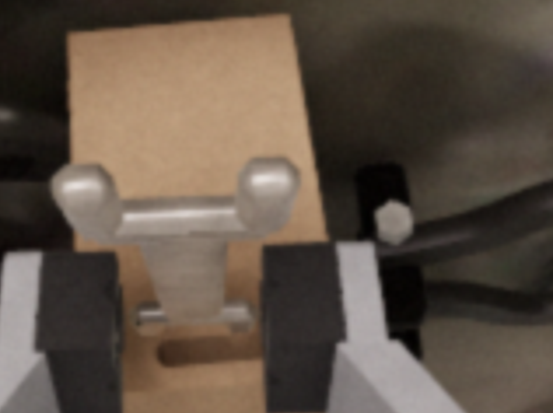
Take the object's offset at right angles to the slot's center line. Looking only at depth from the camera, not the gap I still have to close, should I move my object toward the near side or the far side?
Toward the near side.
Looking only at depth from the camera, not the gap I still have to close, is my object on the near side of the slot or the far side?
It's on the far side.
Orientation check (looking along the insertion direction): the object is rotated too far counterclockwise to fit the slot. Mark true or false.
False
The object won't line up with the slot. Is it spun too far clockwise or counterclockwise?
It's spun 4° too far clockwise.
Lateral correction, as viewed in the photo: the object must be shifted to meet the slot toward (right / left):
Right
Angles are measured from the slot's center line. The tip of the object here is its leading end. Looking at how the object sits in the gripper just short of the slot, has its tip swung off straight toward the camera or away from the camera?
Its tip has swung 15° away from the camera.
